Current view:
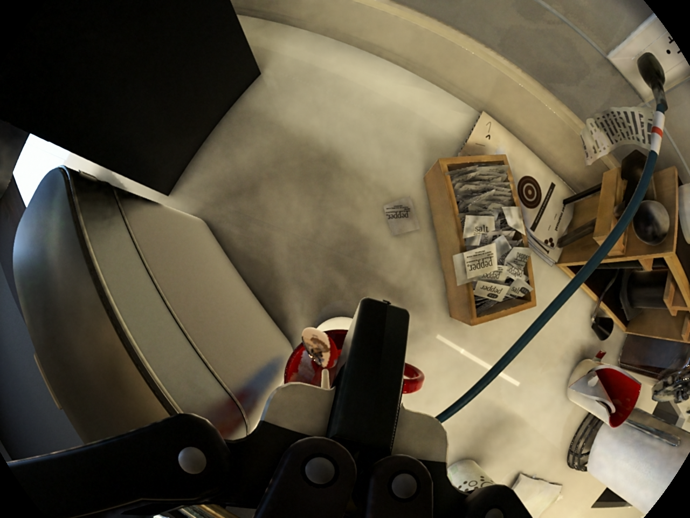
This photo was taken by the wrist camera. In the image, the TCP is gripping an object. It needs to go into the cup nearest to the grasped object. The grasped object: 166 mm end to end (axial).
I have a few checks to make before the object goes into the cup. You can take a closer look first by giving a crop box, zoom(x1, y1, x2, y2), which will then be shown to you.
zoom(250, 230, 470, 450)
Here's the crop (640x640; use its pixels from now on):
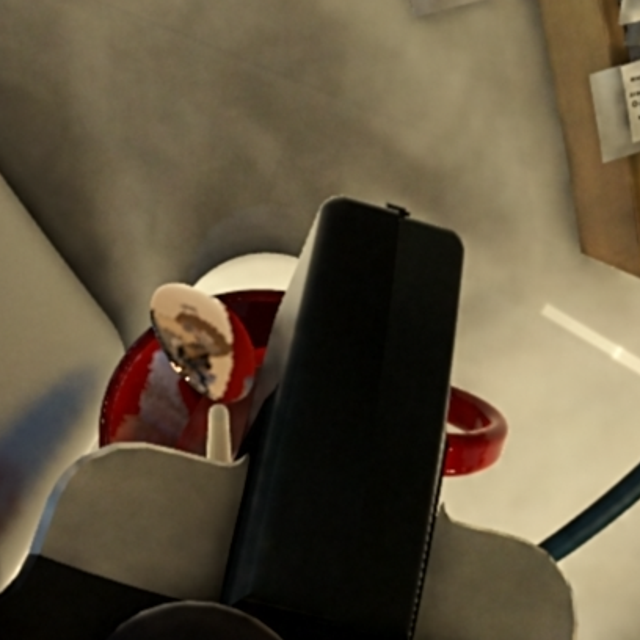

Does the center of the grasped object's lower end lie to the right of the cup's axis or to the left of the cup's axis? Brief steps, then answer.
Leading end at (218, 412), cup at (262, 448)
Gap along the axis ≈ 7.0 mm
Pushed straight in, it lands at (220, 403)
Its miss has a component of 47.6 px to the left
Scale that way ≈ 3.74 px/mm
Offset = 47.6 / 3.74 = 12.7 mm
Answer: Left

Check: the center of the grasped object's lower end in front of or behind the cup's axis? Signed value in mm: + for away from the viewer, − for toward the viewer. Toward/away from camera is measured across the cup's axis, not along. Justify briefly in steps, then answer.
Leading end at (218, 412), cup at (262, 448)
Gap along the axis ≈ 7.0 mm
Pushed straight in, it lands at (220, 403)
Its miss has a component of 39.6 px toward the viewer
Scale that way ≈ 3.37 px/mm
Offset = 39.6 / 3.37 = 11.8 mm
Answer: -11.8

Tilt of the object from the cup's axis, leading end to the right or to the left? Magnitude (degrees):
Left, 3°

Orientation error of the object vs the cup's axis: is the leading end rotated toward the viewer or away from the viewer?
Away

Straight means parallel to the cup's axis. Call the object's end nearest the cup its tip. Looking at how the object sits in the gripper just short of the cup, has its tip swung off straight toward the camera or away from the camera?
Its tip has swung 9° away from the camera.

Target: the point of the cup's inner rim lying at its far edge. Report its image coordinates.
(244, 575)

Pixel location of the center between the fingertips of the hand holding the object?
(371, 278)

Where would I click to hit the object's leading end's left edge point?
(209, 411)
